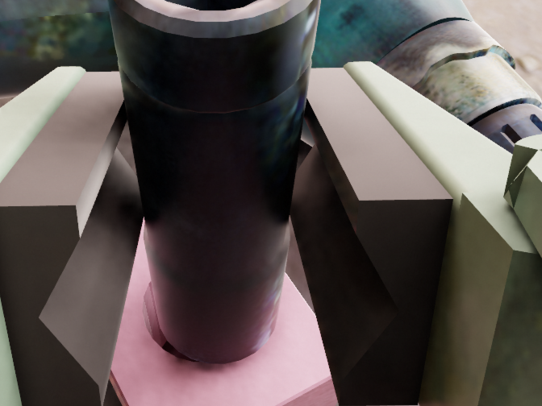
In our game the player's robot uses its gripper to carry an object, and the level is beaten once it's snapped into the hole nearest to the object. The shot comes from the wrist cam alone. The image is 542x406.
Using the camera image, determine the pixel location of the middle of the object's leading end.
(217, 311)

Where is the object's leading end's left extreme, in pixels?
(157, 314)

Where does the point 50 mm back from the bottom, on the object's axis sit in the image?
(215, 132)

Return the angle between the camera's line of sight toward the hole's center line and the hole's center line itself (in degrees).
27°

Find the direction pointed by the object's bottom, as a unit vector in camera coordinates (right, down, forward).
[0.01, 0.54, 0.84]

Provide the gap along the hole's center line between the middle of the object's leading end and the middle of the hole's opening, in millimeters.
1.2 mm

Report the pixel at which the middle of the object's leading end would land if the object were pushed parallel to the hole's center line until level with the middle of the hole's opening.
(217, 314)

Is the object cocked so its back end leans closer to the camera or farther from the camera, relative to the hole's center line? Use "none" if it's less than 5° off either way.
none

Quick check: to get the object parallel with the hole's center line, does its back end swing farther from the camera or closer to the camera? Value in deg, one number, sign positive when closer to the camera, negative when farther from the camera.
1

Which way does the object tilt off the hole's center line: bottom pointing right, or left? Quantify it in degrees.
Left, 1°

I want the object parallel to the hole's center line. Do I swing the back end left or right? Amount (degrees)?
Left, 1°

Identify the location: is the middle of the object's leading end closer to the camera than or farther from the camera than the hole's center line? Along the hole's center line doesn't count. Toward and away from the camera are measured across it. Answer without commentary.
Closer

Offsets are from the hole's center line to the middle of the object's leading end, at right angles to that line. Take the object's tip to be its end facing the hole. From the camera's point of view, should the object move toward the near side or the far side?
Toward the far side.
